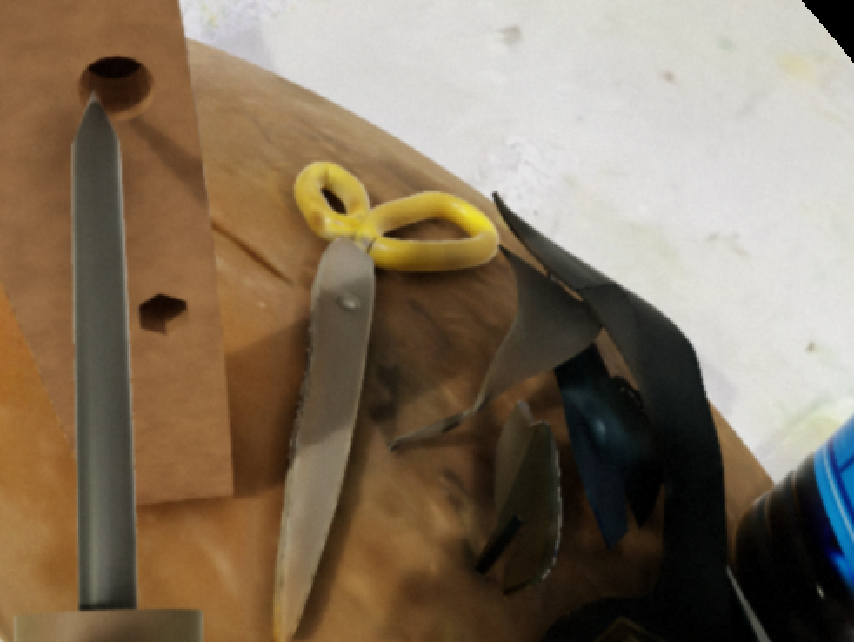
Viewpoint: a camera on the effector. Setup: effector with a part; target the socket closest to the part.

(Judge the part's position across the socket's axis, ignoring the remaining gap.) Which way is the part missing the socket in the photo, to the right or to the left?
It's missing it to the left.

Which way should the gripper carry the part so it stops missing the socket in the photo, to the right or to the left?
It should carry it to the right.

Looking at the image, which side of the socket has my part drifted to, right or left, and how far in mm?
Left, 3 mm

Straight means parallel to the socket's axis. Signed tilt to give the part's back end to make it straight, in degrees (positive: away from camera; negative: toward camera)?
-21°

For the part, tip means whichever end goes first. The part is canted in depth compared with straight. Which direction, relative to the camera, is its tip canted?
Toward the camera

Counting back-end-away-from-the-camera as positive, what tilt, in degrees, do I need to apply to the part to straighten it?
-21 degrees
